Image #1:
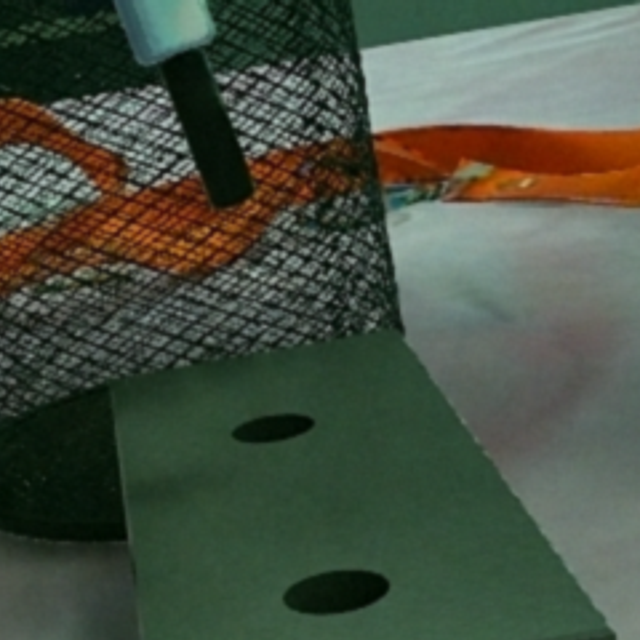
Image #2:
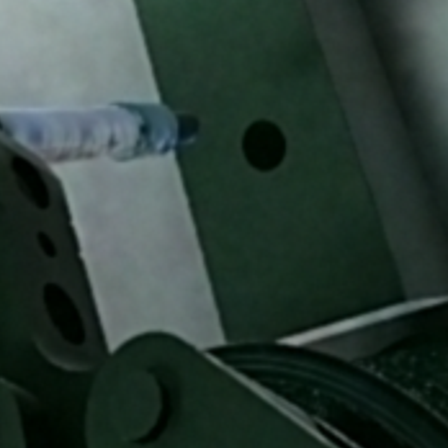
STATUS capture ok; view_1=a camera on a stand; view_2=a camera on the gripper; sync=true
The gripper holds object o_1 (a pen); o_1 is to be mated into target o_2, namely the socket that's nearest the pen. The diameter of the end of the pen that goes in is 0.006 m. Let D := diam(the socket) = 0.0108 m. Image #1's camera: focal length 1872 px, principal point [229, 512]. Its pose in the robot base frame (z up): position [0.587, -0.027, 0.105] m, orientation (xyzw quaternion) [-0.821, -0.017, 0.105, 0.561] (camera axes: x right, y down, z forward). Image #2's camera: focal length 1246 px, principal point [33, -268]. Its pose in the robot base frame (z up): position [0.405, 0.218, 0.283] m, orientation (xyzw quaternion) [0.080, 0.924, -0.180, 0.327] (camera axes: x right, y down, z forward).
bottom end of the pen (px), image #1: [236, 204]
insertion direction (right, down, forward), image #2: [0.63, 0.28, 0.72]

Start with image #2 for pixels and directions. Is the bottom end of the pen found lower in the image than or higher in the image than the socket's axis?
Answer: higher

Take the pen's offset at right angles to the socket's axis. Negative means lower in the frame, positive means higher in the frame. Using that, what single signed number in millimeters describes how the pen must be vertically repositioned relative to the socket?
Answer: -2 mm
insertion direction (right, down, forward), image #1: [0.15, 0.92, 0.35]

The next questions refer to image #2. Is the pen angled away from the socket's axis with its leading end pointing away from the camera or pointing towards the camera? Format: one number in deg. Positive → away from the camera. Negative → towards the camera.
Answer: 14
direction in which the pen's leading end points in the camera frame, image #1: [0.36, 0.91, 0.21]
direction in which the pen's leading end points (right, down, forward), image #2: [0.44, 0.25, 0.86]
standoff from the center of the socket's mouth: 30 mm
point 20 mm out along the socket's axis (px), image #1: [249, 277]
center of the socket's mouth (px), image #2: [263, 145]
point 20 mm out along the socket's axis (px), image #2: [215, 141]

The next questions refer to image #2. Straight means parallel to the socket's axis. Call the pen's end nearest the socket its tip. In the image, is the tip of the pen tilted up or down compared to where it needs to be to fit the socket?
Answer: up

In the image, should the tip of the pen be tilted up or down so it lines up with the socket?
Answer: down
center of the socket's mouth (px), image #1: [273, 428]

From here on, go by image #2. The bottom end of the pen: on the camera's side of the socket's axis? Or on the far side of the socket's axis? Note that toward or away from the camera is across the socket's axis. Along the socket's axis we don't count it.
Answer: far side
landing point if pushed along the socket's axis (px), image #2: [261, 133]
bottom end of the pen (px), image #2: [187, 126]
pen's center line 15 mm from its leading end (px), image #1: [191, 86]
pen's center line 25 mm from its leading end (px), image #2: [143, 129]
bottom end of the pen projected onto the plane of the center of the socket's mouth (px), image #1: [272, 434]
